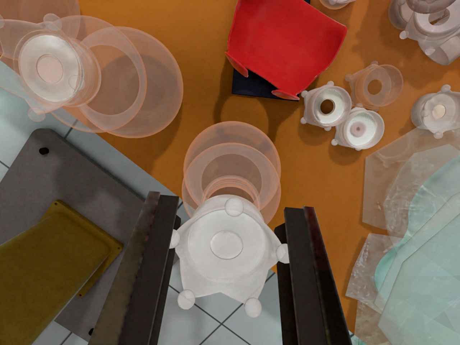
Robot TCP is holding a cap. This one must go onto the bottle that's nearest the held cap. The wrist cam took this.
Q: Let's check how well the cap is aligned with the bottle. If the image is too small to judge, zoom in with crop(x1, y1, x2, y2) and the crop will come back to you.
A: crop(120, 130, 300, 310)
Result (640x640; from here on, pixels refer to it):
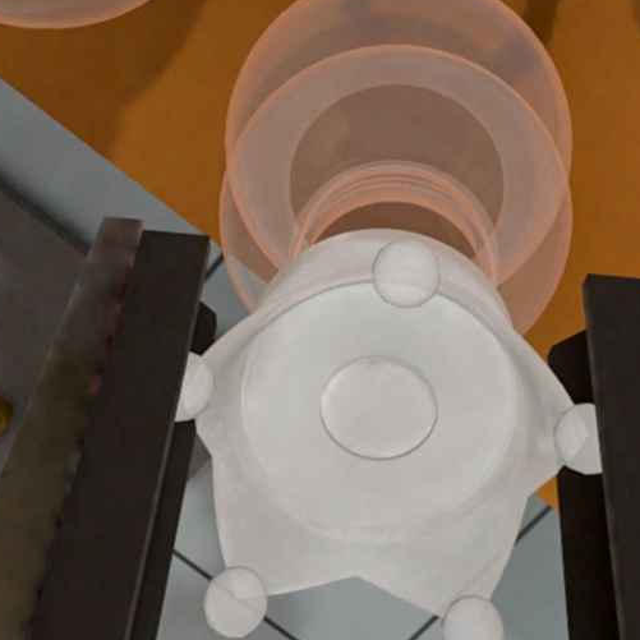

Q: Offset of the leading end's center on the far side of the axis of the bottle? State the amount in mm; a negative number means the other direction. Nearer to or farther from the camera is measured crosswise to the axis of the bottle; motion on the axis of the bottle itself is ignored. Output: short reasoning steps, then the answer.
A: Leading end at (380, 356), bottle at (390, 287)
Gap along the axis ≈ 31.7 mm
Pushed straight on, it lands at (385, 272)
Its miss has a component of 14.2 px toward the camera
Scale that way ≈ 5.25 px/mm
Offset = 14.2 / 5.25 = 2.7 mm
Final answer: -2.7

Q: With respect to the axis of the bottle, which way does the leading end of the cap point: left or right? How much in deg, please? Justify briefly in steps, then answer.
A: Leading end at (380, 356)
30 mm back along its center line: (376, 479)
If it were straight, that would be at (373, 483)
The difference has a component of 2.7 px right
At about 9.03 px/mm, that's 2.7 / 9.03 = 0.3 mm
Its tail end leans asin(0.3 / 30) = 1° that way, so its leading end points left
Final answer: left, 1 degree

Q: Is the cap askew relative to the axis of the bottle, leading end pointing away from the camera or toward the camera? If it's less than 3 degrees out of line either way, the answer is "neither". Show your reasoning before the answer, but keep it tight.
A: If it were straight, the cap would be seen about 27° from end-on
It's seen about 26° from end-on
Its tail end leans 27 - 26 = 1° toward the camera, so its leading end points away from the camera
Final answer: neither

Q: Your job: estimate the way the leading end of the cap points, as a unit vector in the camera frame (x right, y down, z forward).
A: [0.01, -0.23, 0.97]
